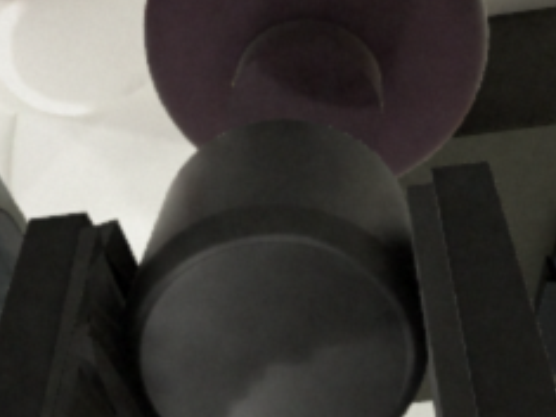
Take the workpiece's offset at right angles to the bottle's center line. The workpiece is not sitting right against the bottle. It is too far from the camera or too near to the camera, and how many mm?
Too far from the camera, by 3.1 mm.

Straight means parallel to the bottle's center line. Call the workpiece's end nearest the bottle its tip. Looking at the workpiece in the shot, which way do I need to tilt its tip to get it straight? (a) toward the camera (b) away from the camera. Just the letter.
a

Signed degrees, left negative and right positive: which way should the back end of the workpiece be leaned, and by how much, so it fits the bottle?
-2°

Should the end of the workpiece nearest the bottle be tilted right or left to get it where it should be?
right

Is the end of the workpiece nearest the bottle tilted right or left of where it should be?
left
